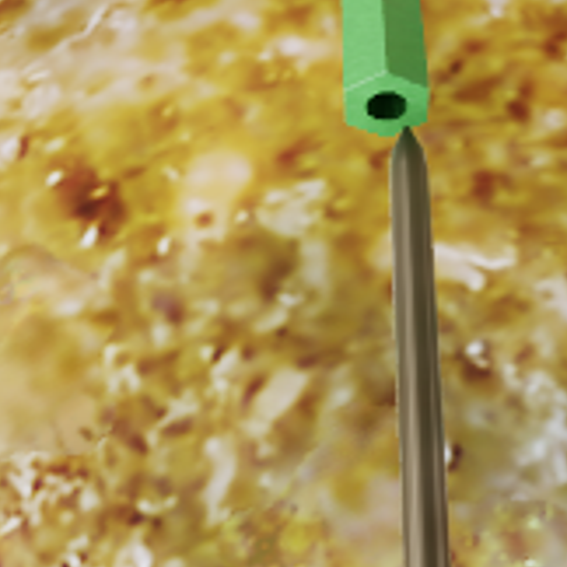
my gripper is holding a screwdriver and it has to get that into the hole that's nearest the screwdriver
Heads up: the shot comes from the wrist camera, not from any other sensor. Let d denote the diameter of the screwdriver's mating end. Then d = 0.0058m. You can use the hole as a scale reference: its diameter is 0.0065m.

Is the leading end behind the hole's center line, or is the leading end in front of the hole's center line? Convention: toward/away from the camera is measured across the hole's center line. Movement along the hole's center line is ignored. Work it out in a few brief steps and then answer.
Leading end at (406, 127), hole at (386, 106)
Gap along the axis ≈ 1.3 mm
Pushed straight in, it lands at (406, 123)
Its miss has a component of 17.9 px away from the viewer
Scale that way ≈ 4.47 px/mm
Offset = 17.9 / 4.47 = 4.0 mm
Answer: behind
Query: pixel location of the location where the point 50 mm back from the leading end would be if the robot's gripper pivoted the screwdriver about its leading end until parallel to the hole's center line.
(423, 360)
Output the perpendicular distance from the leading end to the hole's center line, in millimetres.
4.9 mm
